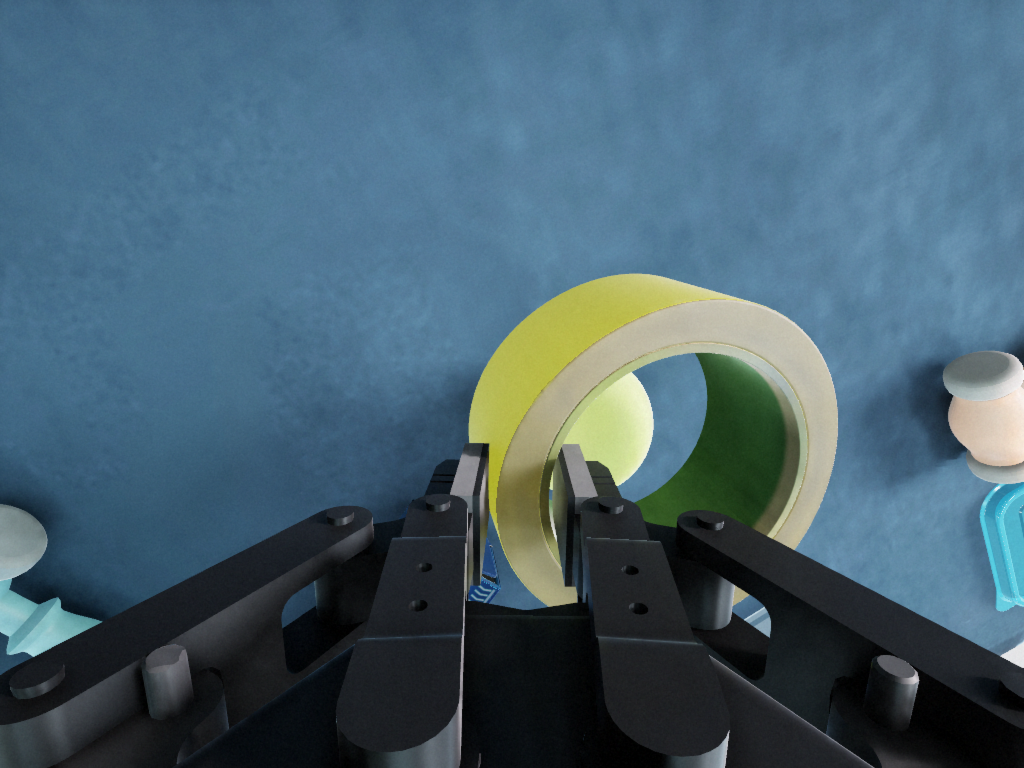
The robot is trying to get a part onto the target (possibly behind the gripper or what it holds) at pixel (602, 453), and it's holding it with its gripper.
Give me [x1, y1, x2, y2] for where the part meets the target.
[400, 270, 840, 710]
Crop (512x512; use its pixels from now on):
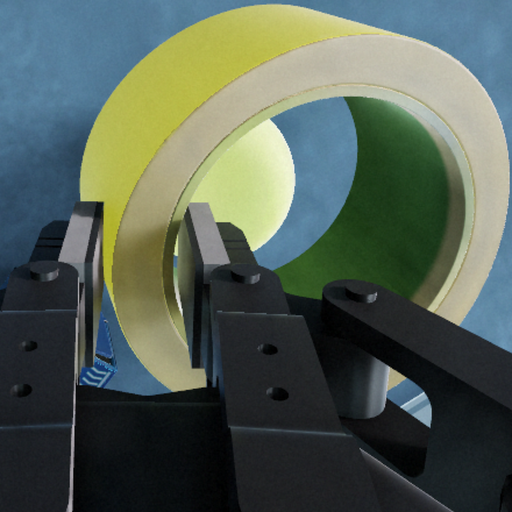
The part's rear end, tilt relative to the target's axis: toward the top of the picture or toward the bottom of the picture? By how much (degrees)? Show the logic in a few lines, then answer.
Leading end at [246, 171]
30 mm back along its center line: [289, 212]
If it were straight, that would be at [284, 212]
The difference has a component of 0.6 px toward the bottom of the picture
At about 3.42 px/mm, that's 0.6 / 3.42 = 0.2 mm
Its rear end leans asin(0.2 / 30) = 0° that way
Final answer: 0 deg
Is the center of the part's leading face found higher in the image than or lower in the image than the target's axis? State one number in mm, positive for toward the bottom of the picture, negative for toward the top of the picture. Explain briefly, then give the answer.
Leading end at [246, 171], target at [235, 213]
Gap along the axis ≈ 14.4 mm
Pushed straight on, it lands at [231, 155]
Its miss has a component of 58.4 px toward the top of the picture
Scale that way ≈ 2.74 px/mm
Offset = 58.4 / 2.74 = 21.3 mm
Final answer: -21.3
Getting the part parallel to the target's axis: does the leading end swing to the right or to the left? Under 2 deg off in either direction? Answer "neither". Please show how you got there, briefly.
Leading end at [246, 171]
30 mm back along its center line: [289, 212]
If it were straight, that would be at [284, 212]
The difference has a component of 5.2 px to the right
At about 3.56 px/mm, that's 5.2 / 3.56 = 1.5 mm
Its rear end leans asin(1.5 / 30) = 3° that way, so its leading end points to the left
Final answer: Right
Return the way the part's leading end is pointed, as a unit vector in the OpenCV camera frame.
[-0.22, -0.31, 0.92]
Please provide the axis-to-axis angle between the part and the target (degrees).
3 deg
